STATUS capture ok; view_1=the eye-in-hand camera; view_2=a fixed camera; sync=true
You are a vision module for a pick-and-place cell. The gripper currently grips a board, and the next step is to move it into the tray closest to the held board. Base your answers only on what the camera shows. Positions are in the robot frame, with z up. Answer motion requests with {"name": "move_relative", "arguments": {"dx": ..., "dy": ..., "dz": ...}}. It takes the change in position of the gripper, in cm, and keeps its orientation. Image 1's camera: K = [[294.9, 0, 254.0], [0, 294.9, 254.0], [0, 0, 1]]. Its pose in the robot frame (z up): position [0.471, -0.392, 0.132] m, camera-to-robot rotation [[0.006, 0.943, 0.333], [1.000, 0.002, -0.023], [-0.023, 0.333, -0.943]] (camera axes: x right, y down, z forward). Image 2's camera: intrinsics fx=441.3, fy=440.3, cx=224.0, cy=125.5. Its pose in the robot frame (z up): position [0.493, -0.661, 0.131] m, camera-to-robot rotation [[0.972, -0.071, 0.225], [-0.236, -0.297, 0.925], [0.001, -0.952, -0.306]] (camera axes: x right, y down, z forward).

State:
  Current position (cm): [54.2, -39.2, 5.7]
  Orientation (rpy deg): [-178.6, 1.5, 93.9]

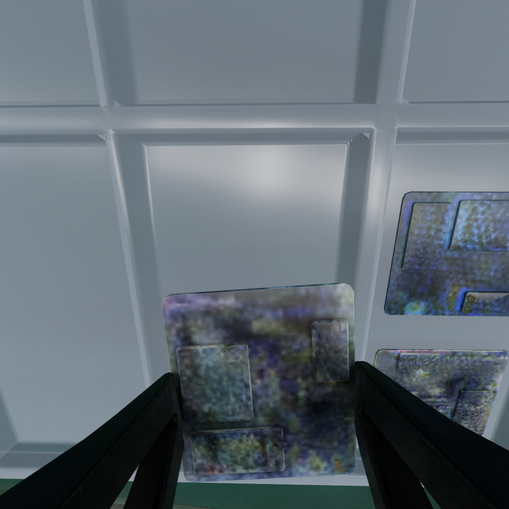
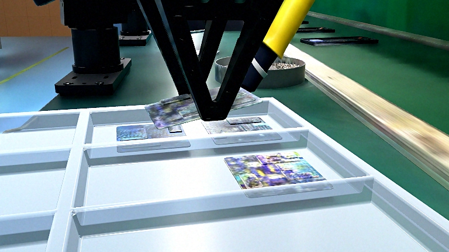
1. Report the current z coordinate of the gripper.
5.7 cm

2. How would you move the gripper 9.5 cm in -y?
{"name": "move_relative", "arguments": {"dx": 0.0, "dy": -9.5, "dz": 0.0}}
